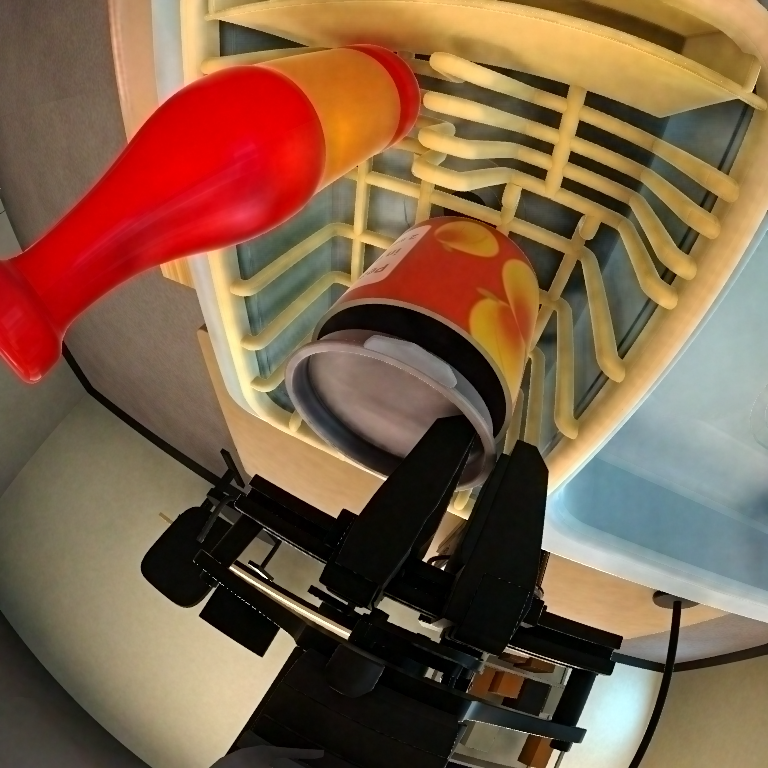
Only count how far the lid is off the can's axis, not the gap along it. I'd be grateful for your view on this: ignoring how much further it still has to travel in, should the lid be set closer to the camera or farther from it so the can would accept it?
closer

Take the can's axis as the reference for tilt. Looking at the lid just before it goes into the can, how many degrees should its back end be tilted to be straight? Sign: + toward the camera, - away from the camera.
+4°
